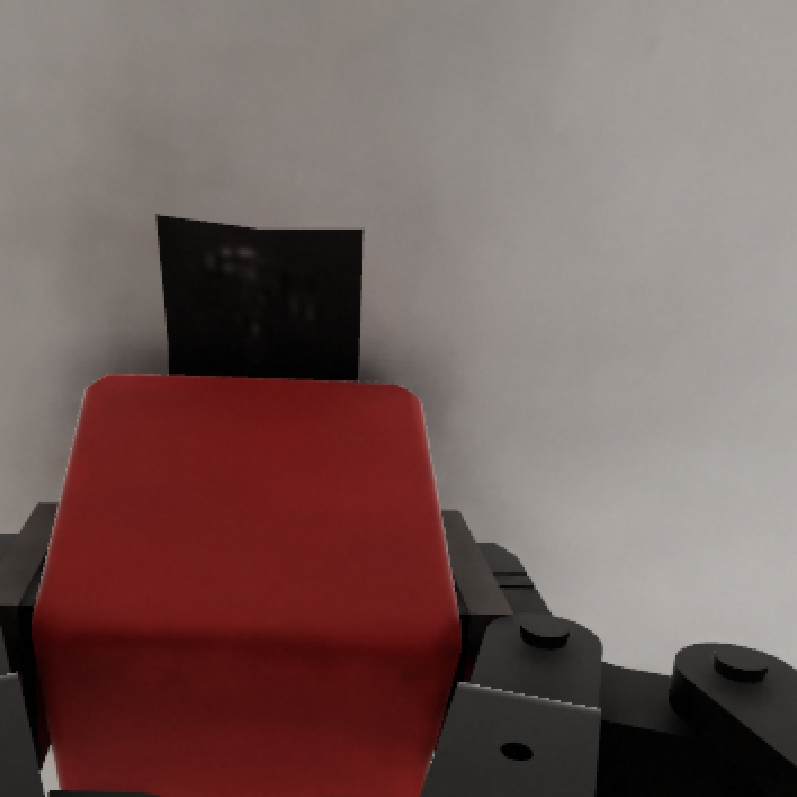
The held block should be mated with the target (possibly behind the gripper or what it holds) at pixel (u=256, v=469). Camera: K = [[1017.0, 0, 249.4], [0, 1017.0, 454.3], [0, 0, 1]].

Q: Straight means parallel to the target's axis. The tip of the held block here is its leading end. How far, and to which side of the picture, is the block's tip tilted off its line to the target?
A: 12° to the left

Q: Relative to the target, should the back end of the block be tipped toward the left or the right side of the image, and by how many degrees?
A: Toward the left side, 12 degrees

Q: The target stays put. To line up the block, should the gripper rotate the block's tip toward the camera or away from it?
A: Rotate the tip 2° away from the camera.

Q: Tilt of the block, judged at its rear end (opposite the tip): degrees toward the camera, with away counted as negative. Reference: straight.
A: -2°
